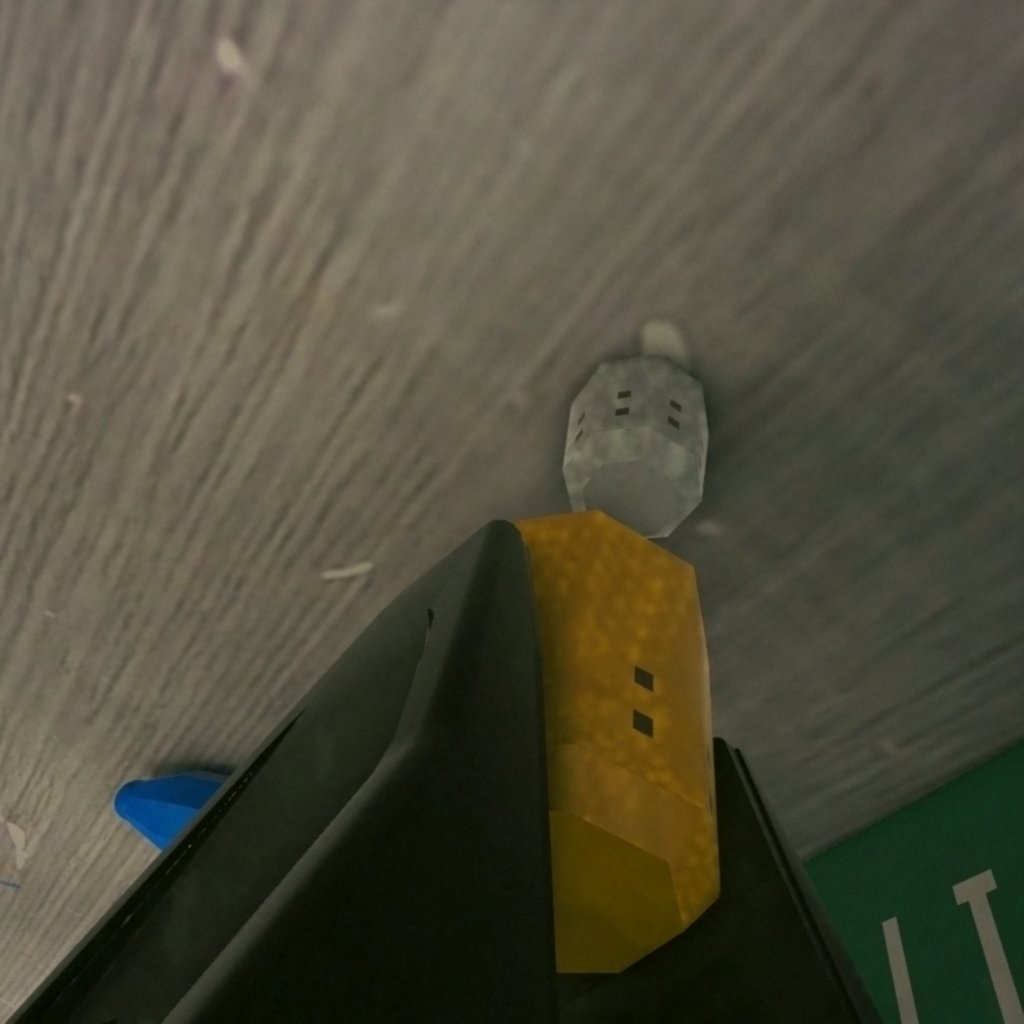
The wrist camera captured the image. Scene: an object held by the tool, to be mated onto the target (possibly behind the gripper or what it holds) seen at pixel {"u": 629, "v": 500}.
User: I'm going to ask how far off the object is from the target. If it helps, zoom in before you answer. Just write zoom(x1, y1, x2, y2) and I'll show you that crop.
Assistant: zoom(260, 220, 840, 800)
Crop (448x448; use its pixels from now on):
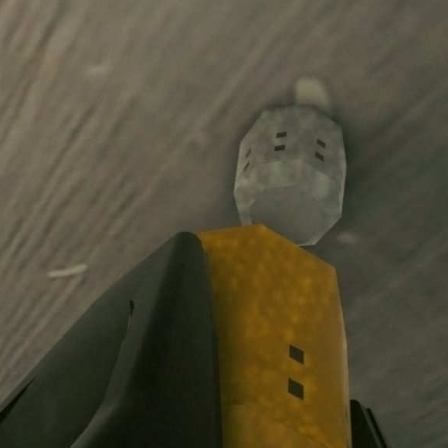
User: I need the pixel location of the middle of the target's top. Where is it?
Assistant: (285, 216)
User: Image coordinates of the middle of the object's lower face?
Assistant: (238, 311)
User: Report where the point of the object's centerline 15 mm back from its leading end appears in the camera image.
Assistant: (228, 405)
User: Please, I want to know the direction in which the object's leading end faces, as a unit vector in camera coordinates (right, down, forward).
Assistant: [0.13, -0.54, 0.83]
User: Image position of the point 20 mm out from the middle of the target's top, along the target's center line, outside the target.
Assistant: (274, 307)
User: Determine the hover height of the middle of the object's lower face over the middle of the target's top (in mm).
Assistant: 20 mm
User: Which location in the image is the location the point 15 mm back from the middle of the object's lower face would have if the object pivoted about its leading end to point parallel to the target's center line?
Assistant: (219, 408)
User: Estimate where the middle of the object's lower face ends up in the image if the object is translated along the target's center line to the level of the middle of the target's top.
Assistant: (255, 221)
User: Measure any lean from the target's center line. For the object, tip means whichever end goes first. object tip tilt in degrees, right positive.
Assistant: -3
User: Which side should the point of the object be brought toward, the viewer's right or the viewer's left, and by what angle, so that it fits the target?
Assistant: The viewer's right, 3°
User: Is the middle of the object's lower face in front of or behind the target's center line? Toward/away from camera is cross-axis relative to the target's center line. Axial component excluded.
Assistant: behind
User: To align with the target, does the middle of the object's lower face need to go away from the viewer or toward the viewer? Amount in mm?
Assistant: toward, 2 mm
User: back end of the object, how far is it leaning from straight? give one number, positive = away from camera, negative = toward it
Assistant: -3°
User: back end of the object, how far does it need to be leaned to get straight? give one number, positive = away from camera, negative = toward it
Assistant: +3°
